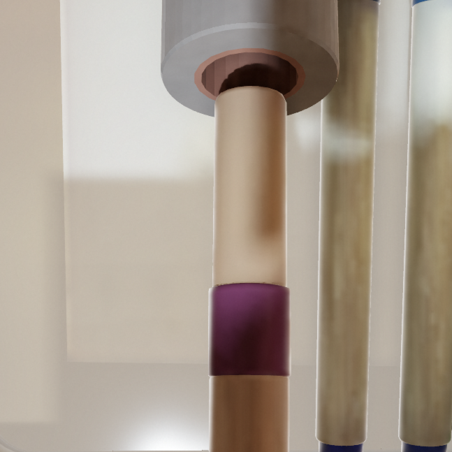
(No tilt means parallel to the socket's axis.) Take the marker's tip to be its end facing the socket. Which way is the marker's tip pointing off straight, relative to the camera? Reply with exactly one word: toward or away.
toward

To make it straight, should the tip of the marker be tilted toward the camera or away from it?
The tip should be tilted 7° away from the camera.

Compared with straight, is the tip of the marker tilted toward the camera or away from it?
The tip is tilted 7° toward the camera.

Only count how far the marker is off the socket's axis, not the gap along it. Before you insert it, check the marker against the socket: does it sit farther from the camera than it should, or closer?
Closer
